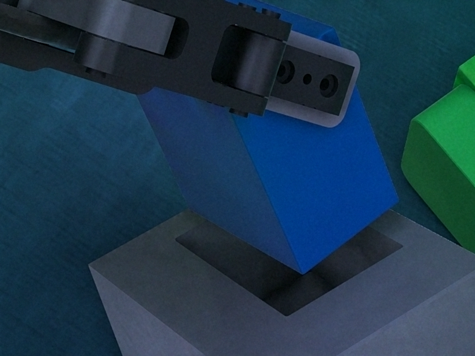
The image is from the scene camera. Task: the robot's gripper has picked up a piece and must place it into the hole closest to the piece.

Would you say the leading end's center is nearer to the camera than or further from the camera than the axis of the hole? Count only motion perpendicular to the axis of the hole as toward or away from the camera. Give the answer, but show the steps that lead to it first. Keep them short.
Leading end at (290, 205), hole at (284, 242)
Gap along the axis ≈ 10.0 mm
Pushed straight in, it lands at (298, 232)
Its miss has a component of 5.3 px further from the camera
Scale that way ≈ 1.66 px/mm
Offset = 5.3 / 1.66 = 3.2 mm
Final answer: Further
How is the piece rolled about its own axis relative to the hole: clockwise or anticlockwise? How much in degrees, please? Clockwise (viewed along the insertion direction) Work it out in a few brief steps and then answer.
Across its leading end, its midline runs from (242, 241) to (337, 171)
Matched to the hole, that would run from (241, 240) to (338, 171)
So it's rolled about 2° anticlockwise
Final answer: Anticlockwise, 2°
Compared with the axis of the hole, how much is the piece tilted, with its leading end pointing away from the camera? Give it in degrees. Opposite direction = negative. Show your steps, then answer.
If it were straight, the piece would be seen about 60° from end-on
It's seen about 57° from end-on
Its back end leans 60 - 57 = 3° nearer to the camera, so its leading end points further from the camera
Final answer: 3
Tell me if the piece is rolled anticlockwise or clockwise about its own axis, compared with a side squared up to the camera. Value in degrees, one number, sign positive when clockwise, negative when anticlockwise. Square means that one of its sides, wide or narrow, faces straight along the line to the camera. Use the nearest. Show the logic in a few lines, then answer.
Across its leading end, its midline runs from (242, 241) to (337, 171)
Square to the camera, that would run from (233, 230) to (348, 181)
So it's rolled about 24° anticlockwise
Final answer: -24
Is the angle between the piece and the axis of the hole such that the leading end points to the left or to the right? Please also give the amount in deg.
Right, 5°
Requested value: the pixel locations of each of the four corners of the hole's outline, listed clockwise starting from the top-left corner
(172, 239), (281, 177), (404, 246), (286, 317)
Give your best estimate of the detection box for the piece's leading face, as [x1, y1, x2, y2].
[188, 143, 400, 276]
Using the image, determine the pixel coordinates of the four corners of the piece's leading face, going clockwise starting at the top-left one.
(188, 209), (279, 143), (400, 201), (303, 276)
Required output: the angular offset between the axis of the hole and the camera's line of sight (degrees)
59°
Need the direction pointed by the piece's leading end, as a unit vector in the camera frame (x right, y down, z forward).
[0.35, 0.78, 0.52]
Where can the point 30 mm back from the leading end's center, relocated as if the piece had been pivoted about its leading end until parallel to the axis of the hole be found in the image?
(265, 122)
